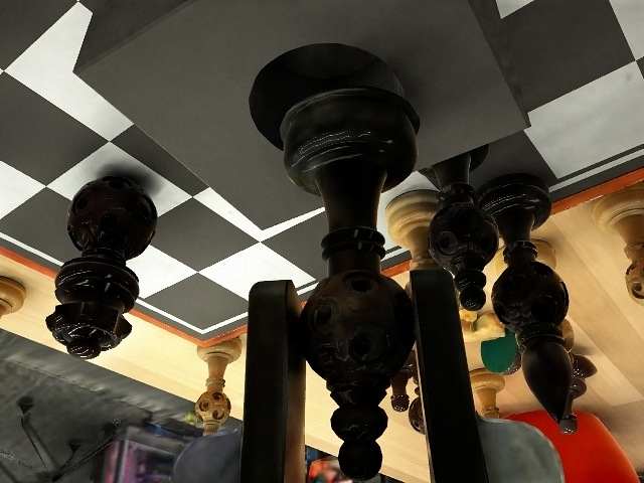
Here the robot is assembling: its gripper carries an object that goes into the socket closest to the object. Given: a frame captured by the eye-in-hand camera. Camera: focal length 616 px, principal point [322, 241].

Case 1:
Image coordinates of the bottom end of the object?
[349, 127]
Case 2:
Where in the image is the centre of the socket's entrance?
[326, 108]
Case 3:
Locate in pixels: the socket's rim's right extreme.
[405, 105]
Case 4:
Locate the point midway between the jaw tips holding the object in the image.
[353, 290]
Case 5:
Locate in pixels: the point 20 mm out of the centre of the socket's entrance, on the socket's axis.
[327, 175]
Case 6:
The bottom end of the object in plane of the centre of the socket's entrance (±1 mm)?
no
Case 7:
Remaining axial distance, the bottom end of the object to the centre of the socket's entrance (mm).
11.6 mm
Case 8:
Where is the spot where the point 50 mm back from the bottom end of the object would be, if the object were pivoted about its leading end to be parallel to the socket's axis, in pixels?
[359, 349]
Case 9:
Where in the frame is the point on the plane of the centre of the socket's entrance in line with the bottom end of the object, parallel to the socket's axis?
[347, 90]
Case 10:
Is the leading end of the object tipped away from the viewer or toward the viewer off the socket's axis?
toward
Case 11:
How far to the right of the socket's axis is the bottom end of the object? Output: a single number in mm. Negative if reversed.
+4.8
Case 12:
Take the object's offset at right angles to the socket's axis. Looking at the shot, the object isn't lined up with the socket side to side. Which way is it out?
Right
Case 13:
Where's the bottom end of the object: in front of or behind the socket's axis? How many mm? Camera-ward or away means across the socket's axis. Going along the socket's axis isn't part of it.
in front, 5.0 mm
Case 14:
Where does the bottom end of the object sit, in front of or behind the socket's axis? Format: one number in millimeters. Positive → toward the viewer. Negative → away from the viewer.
+5.0
